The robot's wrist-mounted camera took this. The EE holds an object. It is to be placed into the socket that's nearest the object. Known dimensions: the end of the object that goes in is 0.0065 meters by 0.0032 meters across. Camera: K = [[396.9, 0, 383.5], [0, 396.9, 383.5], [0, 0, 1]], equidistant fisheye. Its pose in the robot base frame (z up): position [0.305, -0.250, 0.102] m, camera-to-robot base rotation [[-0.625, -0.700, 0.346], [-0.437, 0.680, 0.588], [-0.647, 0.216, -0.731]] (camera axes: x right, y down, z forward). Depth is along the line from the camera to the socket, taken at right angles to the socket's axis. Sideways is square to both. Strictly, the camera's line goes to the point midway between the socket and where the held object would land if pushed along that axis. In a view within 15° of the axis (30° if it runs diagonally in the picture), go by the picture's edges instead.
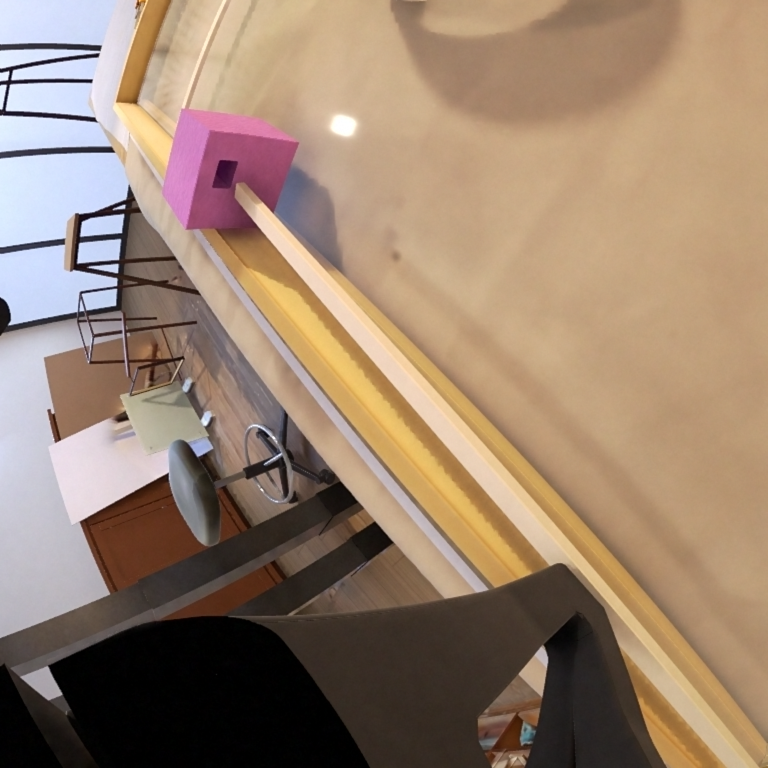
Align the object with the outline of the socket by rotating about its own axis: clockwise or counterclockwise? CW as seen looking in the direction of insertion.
Clockwise
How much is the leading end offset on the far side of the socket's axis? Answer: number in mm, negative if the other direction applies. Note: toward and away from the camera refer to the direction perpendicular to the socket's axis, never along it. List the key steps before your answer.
Leading end at [239, 190], socket at [224, 174]
Gap along the axis ≈ 1.9 mm
Pushed straight in, it lands at [237, 188]
Its miss has a component of 18.4 px away from the camera
Scale that way ≈ 2.26 px/mm
Offset = 18.4 / 2.26 = 8.1 mm
So: 8.1
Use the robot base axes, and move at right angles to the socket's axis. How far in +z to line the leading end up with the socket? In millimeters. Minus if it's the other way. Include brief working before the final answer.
Move right ≈ 0.3 mm, along [0.00, -0.83, -0.55]
Move away from the camera ≈ -8.2 mm, along [0.00, 0.55, -0.83]
z: 0.3 × -0.55 + -8.2 × -0.83 = 6.6 mm
So: 6.6
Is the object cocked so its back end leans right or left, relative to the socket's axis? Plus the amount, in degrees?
1 deg left
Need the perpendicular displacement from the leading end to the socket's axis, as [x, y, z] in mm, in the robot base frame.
[0.0, -4.8, 6.6]
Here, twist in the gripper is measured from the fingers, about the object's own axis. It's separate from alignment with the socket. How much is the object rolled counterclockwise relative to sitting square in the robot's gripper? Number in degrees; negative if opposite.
22
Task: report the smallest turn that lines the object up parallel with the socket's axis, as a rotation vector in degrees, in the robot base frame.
[0, -3, -1]
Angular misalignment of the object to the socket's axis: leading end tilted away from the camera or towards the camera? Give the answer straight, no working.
Away
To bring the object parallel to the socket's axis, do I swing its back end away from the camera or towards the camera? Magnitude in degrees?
3 deg away
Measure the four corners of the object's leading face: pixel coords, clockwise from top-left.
[236, 182], [244, 182], [242, 197], [234, 198]
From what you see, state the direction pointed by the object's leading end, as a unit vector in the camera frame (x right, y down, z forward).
[-0.60, -0.70, 0.39]
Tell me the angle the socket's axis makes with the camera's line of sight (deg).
32
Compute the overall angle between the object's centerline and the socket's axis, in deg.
3
